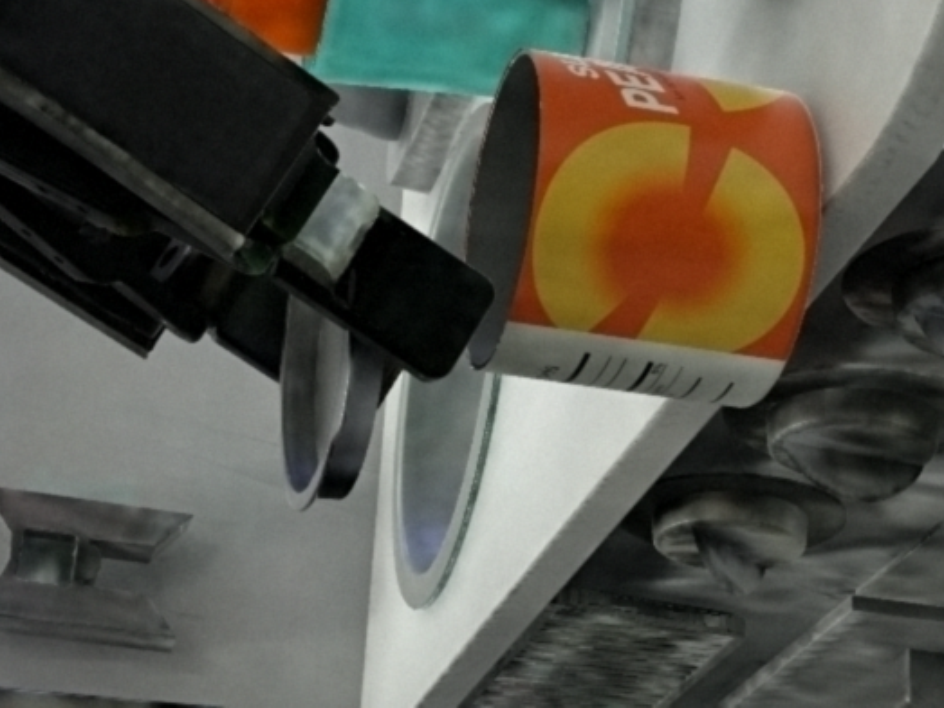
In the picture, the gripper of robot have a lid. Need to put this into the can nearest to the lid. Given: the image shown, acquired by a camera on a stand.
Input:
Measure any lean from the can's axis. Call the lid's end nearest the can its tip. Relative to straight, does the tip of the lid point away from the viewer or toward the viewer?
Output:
away
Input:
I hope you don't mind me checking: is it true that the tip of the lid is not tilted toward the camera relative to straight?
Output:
Yes
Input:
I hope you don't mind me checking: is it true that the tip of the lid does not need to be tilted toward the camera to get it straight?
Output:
No
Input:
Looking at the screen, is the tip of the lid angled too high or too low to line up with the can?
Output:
Too high
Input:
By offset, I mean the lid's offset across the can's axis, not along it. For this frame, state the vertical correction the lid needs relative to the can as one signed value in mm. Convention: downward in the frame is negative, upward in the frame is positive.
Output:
+30.7 mm
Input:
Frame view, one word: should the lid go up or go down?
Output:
up
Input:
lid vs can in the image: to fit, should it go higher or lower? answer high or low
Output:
high
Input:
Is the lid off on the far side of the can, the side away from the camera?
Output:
Yes
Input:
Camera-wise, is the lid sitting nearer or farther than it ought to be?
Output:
farther
